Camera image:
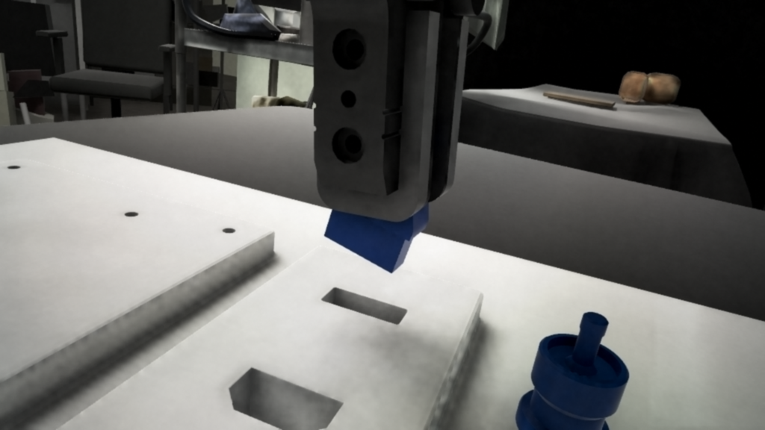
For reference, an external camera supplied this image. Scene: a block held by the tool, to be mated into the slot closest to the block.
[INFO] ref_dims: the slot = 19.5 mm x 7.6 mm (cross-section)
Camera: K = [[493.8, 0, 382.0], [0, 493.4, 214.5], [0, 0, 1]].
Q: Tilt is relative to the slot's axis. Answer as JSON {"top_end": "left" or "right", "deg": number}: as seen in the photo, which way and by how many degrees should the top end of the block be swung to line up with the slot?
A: {"top_end": "left", "deg": 10.7}

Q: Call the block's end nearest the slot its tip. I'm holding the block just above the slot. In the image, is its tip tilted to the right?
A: No

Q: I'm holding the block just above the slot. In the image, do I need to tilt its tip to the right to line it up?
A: Yes

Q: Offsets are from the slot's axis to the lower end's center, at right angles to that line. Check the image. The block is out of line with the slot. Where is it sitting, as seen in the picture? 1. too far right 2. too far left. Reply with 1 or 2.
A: 2

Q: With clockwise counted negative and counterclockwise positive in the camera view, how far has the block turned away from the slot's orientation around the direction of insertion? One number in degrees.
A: -4.5°

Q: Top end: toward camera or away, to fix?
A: away

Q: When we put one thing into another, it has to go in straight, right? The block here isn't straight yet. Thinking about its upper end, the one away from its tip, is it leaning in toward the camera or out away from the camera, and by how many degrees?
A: In toward the camera, 5.4 degrees.

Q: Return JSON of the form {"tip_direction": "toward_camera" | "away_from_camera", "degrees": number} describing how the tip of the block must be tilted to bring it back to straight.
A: {"tip_direction": "toward_camera", "degrees": 5.4}
